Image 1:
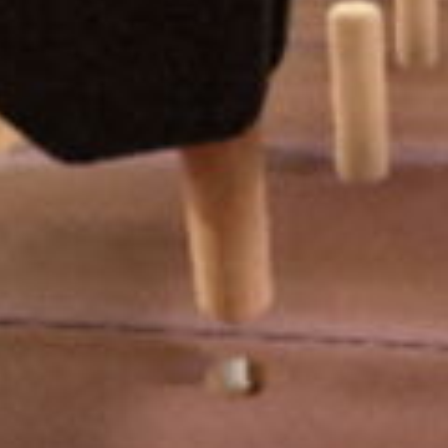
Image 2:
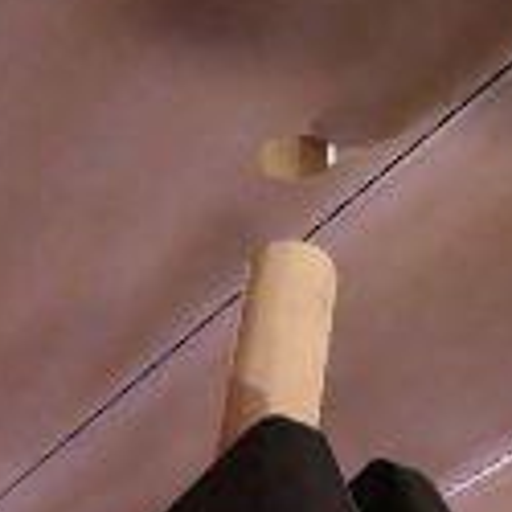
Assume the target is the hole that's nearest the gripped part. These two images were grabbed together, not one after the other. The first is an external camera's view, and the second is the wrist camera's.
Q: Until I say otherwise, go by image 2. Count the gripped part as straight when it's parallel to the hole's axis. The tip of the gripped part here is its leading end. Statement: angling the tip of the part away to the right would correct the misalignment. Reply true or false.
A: false
